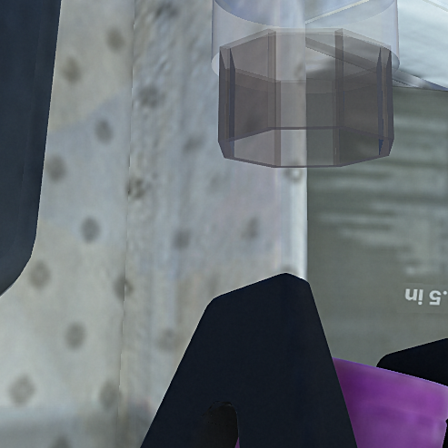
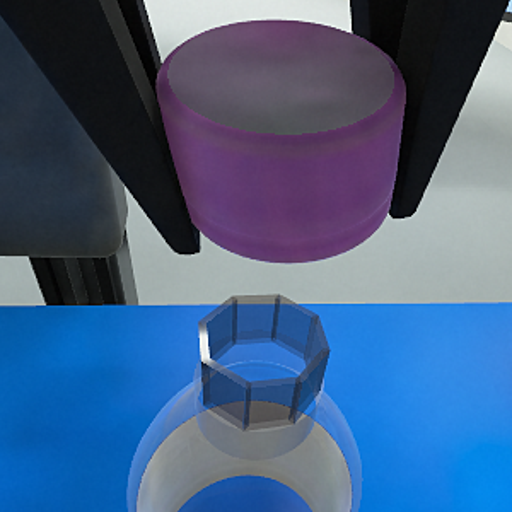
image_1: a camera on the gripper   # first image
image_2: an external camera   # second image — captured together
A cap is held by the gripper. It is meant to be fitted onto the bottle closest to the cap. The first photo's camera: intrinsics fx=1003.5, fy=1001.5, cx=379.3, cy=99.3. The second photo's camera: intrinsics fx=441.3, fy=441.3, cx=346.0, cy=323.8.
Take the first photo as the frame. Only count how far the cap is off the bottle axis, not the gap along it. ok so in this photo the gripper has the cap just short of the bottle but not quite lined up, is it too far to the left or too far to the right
too far to the right
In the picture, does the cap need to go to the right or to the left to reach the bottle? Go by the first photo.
It needs to go to the left.
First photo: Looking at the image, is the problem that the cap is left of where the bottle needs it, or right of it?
It's right of it.
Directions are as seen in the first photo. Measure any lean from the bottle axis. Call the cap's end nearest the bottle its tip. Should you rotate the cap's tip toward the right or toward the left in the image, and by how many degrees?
Toward the left, 13°
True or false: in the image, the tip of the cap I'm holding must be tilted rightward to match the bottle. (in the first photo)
False
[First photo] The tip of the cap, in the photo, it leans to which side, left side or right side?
right
